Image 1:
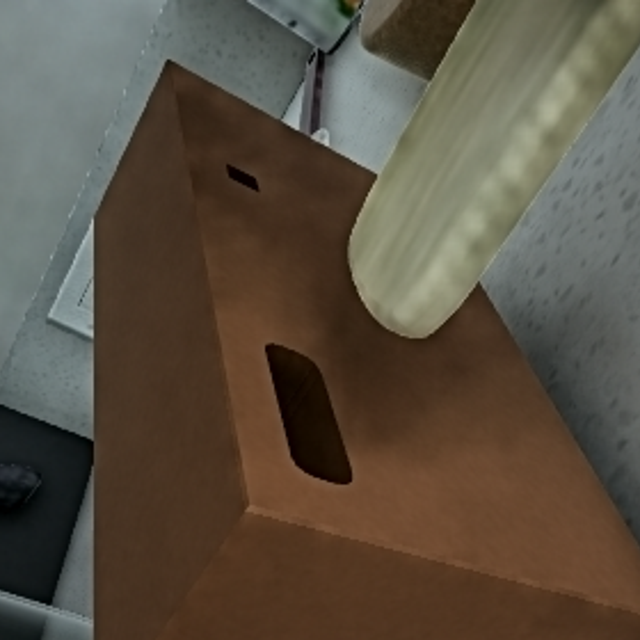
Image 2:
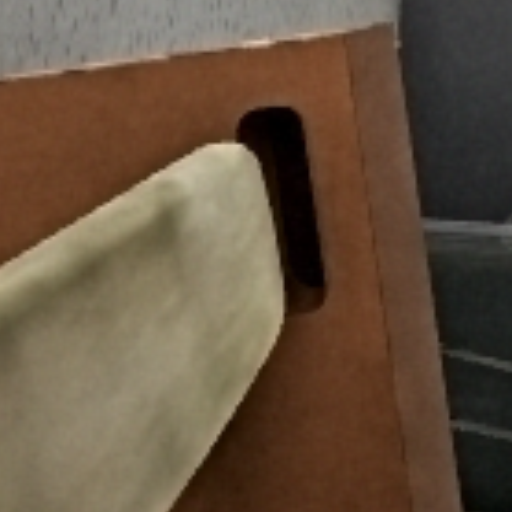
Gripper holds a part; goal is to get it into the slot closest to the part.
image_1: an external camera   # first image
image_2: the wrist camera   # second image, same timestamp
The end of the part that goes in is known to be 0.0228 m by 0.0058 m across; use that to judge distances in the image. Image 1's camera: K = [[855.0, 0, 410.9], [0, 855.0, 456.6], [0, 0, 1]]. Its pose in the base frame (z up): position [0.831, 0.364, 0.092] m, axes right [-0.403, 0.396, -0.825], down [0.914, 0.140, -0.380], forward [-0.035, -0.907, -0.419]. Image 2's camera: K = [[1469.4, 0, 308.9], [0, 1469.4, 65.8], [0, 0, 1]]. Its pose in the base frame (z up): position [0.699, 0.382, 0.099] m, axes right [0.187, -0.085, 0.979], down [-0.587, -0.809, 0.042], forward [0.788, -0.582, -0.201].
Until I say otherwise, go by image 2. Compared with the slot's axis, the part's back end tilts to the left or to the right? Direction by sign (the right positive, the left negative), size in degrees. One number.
1
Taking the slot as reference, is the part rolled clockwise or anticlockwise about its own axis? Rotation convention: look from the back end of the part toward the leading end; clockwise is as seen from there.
anticlockwise
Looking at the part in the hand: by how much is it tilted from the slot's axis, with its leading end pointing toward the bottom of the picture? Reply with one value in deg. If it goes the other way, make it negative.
-3
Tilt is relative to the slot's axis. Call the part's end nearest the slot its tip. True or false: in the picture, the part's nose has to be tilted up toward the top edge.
False
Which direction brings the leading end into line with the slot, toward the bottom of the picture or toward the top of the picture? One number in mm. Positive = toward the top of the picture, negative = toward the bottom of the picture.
-1
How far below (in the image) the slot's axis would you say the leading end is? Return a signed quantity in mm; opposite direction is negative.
-1
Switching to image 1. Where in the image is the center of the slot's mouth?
[307, 409]
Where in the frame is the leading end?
[374, 307]
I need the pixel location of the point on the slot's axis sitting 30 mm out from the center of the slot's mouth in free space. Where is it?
[449, 203]
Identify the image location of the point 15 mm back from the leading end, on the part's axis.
[448, 191]
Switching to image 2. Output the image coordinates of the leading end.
[253, 229]
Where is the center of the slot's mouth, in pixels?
[280, 211]
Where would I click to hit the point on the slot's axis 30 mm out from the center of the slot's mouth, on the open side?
[214, 259]
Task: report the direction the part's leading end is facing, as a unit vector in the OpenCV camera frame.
[0.19, -0.11, 0.98]
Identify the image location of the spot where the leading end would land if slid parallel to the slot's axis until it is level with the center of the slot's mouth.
[285, 206]
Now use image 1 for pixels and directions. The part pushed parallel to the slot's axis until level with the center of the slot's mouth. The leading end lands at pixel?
[303, 410]
